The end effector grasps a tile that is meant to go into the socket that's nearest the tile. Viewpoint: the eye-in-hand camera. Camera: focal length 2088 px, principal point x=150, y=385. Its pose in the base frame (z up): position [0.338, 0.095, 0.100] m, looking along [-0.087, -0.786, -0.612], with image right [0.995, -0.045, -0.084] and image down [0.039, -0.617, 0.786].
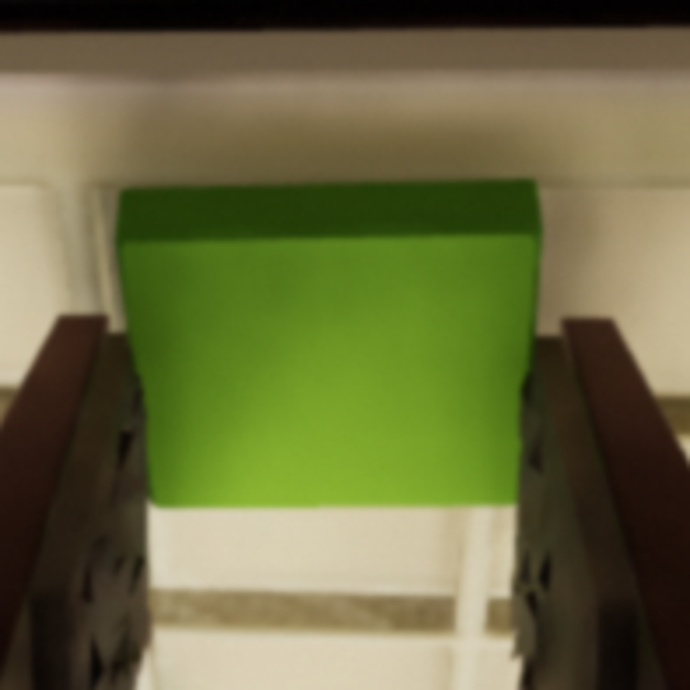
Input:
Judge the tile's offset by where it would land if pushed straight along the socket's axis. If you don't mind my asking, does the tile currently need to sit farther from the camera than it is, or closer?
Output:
farther
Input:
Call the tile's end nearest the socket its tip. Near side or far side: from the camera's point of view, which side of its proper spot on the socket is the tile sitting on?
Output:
Near side
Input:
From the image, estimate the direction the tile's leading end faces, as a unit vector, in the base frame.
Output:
[-0.02, -0.10, -1.00]
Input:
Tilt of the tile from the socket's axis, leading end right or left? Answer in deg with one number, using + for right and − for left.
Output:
-1
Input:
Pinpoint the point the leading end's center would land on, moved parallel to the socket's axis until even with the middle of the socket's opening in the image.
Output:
x=333, y=274
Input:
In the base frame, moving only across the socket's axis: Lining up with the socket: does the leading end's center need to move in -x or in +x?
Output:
-x
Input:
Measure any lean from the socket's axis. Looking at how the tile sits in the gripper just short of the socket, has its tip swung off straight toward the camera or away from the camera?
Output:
Its tip has swung 6° away from the camera.
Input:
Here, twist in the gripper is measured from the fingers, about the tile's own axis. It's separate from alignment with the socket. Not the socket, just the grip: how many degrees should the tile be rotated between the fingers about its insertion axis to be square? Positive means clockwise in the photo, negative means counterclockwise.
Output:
2°
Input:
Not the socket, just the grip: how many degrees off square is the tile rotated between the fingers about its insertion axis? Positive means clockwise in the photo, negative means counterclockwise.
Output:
-2°
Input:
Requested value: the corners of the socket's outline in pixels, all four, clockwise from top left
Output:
x=85, y=180, x=498, y=187, x=475, y=435, x=117, y=425
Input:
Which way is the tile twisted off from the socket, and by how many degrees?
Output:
Counterclockwise, 2°
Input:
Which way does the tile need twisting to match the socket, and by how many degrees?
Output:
Clockwise, 2°
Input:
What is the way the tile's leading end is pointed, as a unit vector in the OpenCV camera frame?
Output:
[0.06, -0.72, 0.69]
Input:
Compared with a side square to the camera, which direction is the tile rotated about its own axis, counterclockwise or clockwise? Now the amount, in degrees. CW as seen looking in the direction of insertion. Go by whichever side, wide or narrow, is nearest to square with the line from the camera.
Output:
Counterclockwise, 2°
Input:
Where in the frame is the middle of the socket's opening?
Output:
x=292, y=315
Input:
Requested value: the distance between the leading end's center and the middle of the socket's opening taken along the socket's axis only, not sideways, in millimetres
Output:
5 mm
